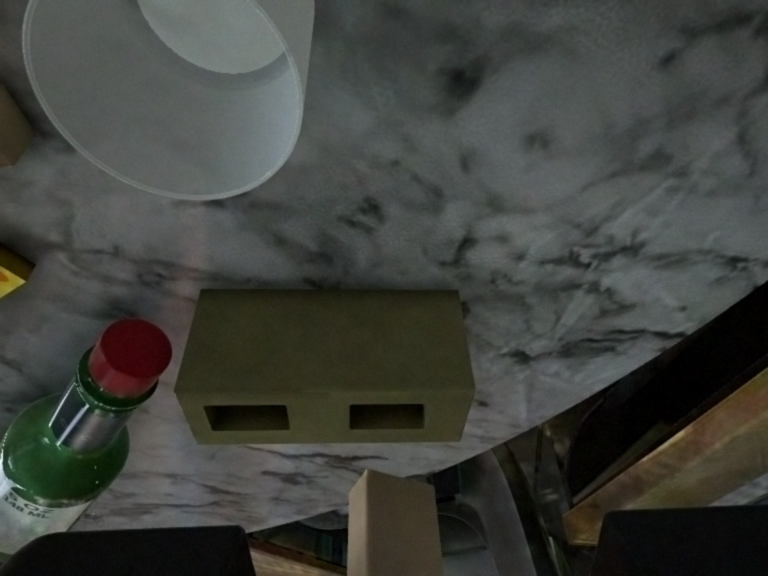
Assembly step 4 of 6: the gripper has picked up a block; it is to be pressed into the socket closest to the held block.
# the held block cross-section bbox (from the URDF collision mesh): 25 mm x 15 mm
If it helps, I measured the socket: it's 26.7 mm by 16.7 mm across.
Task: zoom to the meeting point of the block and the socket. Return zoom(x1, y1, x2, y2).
zoom(300, 326, 550, 576)
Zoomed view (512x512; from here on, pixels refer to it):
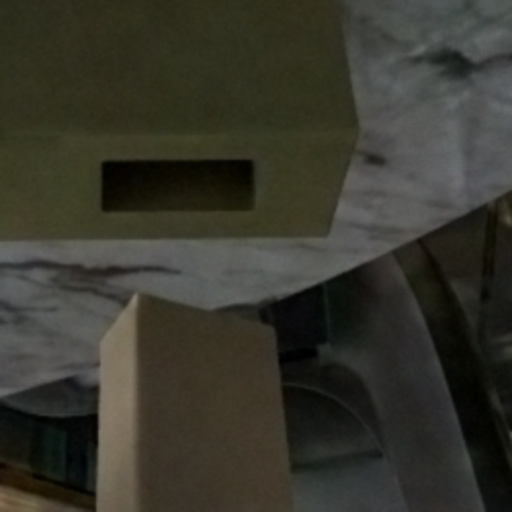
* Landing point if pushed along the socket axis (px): (183, 229)
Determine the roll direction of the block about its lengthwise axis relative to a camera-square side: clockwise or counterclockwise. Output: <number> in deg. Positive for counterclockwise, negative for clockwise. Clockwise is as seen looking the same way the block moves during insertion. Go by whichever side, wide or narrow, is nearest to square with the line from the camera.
-26
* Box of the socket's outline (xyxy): [100, 159, 267, 212]
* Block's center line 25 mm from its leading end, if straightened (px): (194, 497)
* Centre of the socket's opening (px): (181, 186)
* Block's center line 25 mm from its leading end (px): (193, 485)
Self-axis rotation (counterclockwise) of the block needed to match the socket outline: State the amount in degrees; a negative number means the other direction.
+23
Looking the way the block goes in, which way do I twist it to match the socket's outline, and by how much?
Counterclockwise, 23°
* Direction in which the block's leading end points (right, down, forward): [-0.02, -0.61, 0.80]
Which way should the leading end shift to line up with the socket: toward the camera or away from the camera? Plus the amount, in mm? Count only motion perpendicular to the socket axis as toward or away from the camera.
Toward, 14.8 mm
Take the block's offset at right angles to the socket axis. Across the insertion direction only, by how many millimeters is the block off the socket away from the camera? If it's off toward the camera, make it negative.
+14.8 mm
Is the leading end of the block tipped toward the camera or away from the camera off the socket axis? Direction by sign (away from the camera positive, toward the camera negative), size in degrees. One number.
+10
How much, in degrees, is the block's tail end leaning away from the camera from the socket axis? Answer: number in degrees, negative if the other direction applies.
-10
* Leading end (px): (187, 332)
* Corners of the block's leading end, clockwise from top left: (136, 289), (276, 324), (235, 371), (99, 339)
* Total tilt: 10°
